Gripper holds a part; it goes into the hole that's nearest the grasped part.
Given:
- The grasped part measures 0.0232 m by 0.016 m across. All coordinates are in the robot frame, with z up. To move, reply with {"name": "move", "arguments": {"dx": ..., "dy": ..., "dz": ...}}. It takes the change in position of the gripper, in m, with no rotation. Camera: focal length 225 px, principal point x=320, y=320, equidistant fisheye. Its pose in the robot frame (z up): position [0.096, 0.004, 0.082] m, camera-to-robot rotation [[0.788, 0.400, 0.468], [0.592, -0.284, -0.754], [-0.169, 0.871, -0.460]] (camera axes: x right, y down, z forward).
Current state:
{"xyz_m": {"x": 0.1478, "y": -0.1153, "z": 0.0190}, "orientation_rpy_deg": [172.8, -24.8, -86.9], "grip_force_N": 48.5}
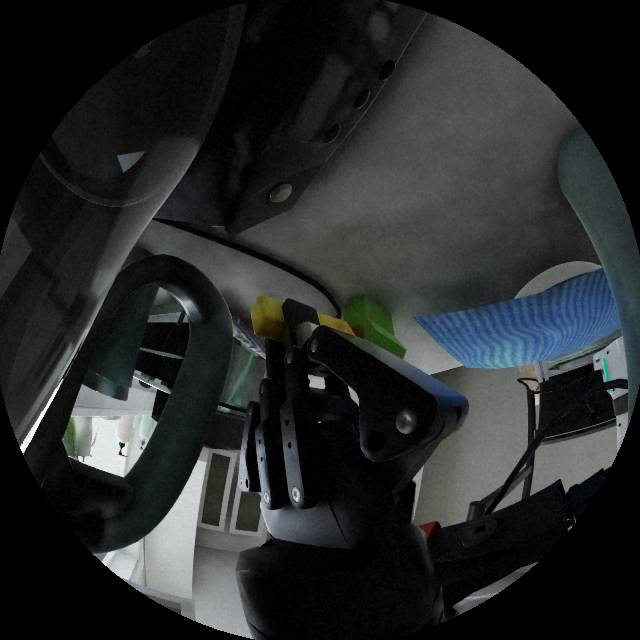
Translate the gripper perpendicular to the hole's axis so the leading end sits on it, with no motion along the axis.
{"name": "move", "arguments": {"dx": -0.0001, "dy": -0.0014, "dz": -0.0007}}
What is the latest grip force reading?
48.5 N
